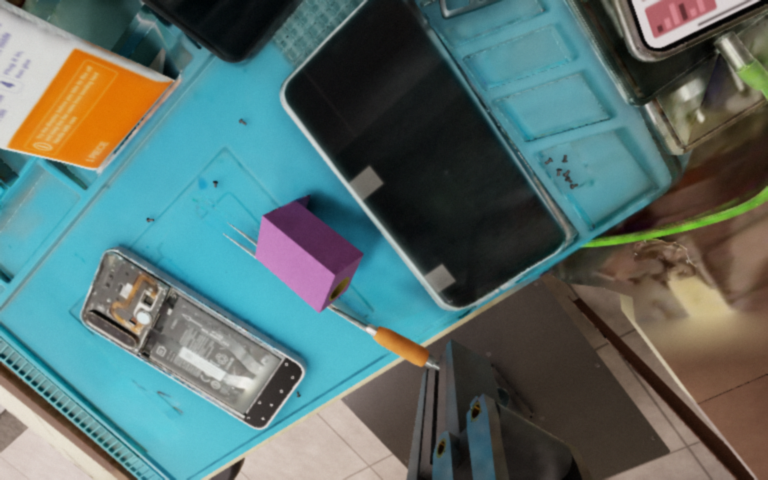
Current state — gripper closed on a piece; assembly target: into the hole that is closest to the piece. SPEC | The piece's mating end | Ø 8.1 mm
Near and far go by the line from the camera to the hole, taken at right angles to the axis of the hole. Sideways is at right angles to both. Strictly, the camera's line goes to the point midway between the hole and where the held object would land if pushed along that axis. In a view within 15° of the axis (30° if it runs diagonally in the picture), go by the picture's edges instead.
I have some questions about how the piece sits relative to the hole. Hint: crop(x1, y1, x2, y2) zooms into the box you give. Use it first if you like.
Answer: crop(270, 270, 380, 380)
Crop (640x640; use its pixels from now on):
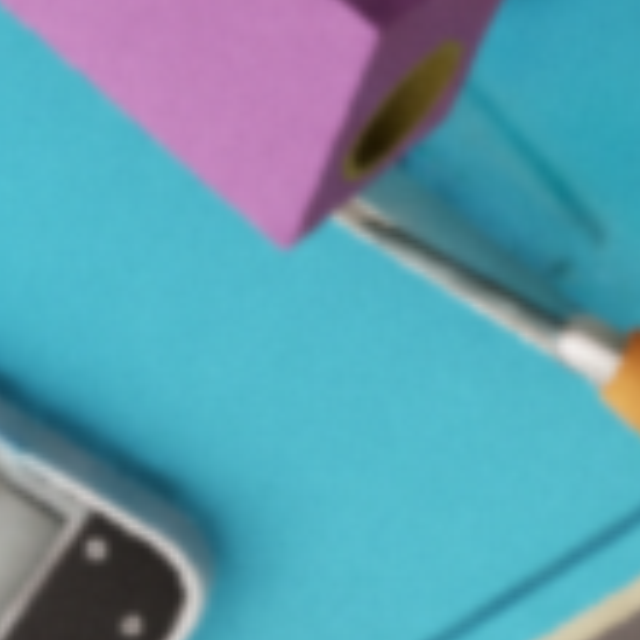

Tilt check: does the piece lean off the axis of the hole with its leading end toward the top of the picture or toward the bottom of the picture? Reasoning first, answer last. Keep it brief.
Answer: Leading end at (359, 221)
20 mm back along its center line: (564, 332)
If it were straight, that would be at (537, 374)
The difference has a component of 47.9 px toward the top of the picture
At about 12.23 px/mm, that's 47.9 / 12.23 = 3.9 mm
Its tail end leans asin(3.9 / 20) = 11° that way, so its leading end points toward the bottom of the picture
So: down

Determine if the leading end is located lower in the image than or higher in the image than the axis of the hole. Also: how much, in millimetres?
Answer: lower, 9.5 mm

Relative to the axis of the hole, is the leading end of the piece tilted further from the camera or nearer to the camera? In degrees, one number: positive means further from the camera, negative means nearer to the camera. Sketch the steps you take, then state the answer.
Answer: If it were straight, the piece would be seen about 77° from end-on
It's seen about 90° from end-on
Its tail end leans 90 - 77 = 13° further from the camera, so its leading end points nearer to the camera
So: -13

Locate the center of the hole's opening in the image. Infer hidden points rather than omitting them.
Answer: (404, 110)

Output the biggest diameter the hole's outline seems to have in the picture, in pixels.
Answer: 152 px

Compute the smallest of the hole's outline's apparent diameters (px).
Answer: 36 px

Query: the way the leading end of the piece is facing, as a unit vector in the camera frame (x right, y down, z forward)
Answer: [-0.87, -0.49, -0.04]

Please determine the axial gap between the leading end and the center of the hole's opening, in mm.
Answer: 3.3 mm

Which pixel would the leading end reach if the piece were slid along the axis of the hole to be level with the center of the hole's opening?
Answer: (331, 196)
